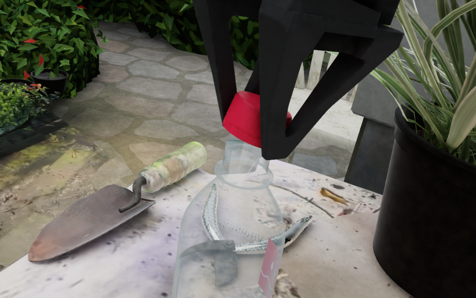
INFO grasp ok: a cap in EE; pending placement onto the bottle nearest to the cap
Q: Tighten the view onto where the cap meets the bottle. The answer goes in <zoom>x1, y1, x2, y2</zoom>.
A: <zoom>210, 90, 310, 190</zoom>
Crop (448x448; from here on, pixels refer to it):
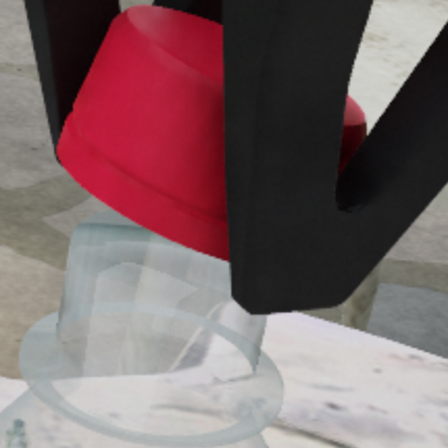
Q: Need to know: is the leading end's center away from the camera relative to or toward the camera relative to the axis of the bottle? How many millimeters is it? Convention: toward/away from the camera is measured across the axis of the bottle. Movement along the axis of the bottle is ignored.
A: Toward, 4.2 mm
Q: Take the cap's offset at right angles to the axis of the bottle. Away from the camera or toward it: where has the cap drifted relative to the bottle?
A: Toward it
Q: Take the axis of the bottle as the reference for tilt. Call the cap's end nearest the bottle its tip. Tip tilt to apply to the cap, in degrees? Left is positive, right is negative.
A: -14°
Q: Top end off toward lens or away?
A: away
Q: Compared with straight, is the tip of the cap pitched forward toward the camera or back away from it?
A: The tip is pitched forward toward the camera.
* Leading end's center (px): [183, 200]
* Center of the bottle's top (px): [174, 253]
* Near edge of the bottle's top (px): [165, 300]
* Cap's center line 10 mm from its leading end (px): [218, 123]
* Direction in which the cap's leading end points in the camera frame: [-0.40, 0.86, 0.32]
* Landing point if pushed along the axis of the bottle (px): [170, 268]
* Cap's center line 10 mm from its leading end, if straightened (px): [198, 121]
